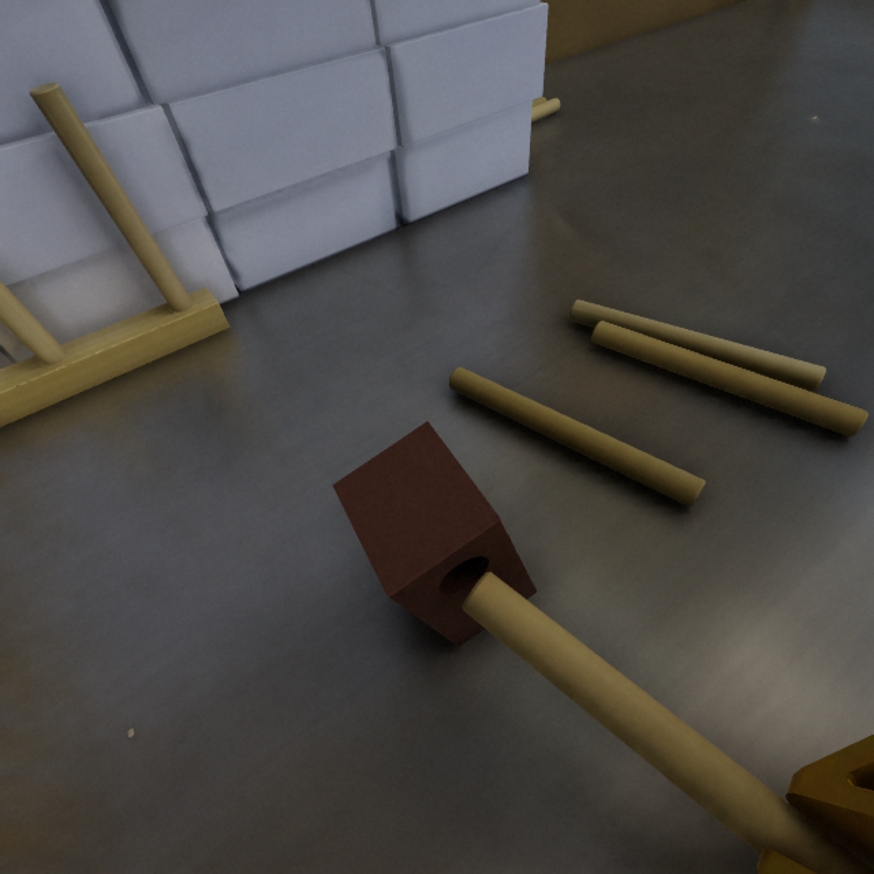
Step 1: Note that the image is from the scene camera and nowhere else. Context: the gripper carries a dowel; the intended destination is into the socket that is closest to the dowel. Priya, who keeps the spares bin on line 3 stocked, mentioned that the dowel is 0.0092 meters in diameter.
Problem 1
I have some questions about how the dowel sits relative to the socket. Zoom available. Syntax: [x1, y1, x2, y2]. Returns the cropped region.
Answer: [340, 480, 660, 800]
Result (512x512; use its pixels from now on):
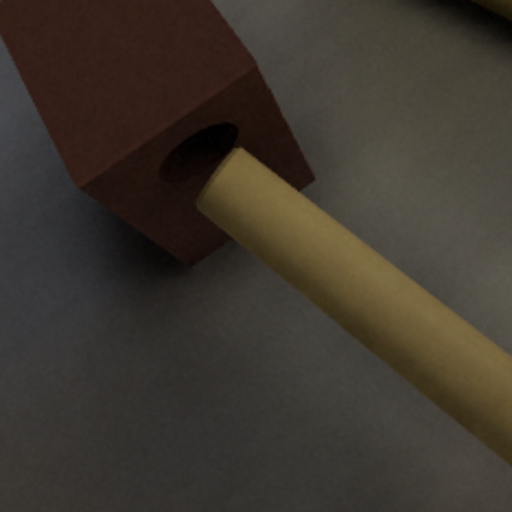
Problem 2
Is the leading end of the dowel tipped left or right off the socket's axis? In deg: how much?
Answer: Left, 20 degrees
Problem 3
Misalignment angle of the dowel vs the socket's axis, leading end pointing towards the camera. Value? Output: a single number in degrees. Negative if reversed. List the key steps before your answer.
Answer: If it were straight, the dowel would be seen about 69° from end-on
It's seen about 85° from end-on
Its back end leans 85 - 69 = 16° farther from the camera, so its leading end points closer to the camera
=> 16
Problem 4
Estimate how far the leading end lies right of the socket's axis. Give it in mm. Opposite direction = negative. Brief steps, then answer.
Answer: Leading end at [215, 175], socket at [199, 153]
Gap along the axis ≈ 3.6 mm
Pushed straight in, it lands at [201, 151]
Its miss has a component of 2.7 px right
Scale that way ≈ 7.98 px/mm
Offset = 2.7 / 7.98 = 0.3 mm
=> 0.3
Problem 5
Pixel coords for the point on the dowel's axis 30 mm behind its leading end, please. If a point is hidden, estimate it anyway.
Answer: [432, 347]
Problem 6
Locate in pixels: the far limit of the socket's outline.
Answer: [208, 168]
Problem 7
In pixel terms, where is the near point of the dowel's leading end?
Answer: [216, 169]
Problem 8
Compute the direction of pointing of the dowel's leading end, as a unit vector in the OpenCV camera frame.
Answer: [-0.78, -0.54, 0.32]
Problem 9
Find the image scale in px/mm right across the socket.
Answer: 8.0
